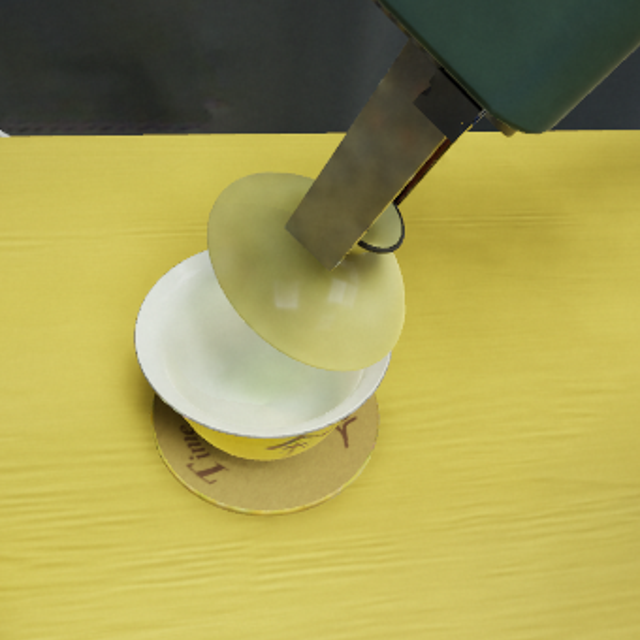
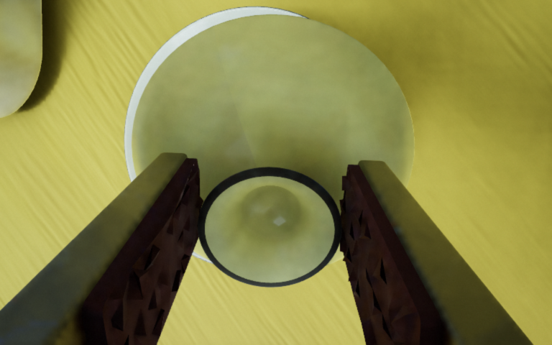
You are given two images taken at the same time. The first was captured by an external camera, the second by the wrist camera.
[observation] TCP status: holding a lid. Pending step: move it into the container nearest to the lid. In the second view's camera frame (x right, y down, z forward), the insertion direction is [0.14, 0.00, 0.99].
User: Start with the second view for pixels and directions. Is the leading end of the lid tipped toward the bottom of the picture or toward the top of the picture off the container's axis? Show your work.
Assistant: Leading end at (272, 165)
30 mm back along its center line: (269, 230)
If it were straight, that would be at (249, 161)
The difference has a component of 70.3 px toward the bottom of the picture
At about 5.25 px/mm, that's 70.3 / 5.25 = 13.4 mm
Its back end leans asin(13.4 / 30) = 27° that way, so its leading end points toward the top of the picture
Final answer: up
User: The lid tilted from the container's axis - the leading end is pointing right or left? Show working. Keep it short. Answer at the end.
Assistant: Leading end at (272, 165)
30 mm back along its center line: (269, 230)
If it were straight, that would be at (249, 161)
The difference has a component of 17.3 px right
At about 5.17 px/mm, that's 17.3 / 5.17 = 3.3 mm
Its back end leans asin(3.3 / 30) = 6° that way, so its leading end points left
Final answer: left
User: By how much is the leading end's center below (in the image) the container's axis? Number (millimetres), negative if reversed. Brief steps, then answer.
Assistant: Leading end at (272, 165), container at (246, 138)
Gap along the axis ≈ 23.2 mm
Pushed straight in, it lands at (282, 166)
Its miss has a component of 28.9 px toward the bottom of the picture
Scale that way ≈ 2.95 px/mm
Offset = 28.9 / 2.95 = 9.8 mm
Final answer: +9.8
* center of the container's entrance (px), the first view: (266, 327)
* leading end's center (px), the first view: (312, 269)
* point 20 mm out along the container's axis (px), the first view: (267, 287)
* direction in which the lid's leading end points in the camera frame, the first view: [-0.52, 0.39, 0.76]
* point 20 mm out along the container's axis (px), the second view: (231, 131)
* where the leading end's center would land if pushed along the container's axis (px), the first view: (307, 317)
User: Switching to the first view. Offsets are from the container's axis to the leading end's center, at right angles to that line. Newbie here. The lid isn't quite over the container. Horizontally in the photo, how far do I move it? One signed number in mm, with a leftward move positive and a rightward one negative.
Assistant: +14.4 mm
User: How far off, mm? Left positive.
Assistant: -14.4 mm
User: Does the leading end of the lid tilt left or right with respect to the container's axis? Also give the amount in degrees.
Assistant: 27° left
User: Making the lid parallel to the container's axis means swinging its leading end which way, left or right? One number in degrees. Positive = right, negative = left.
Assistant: +27
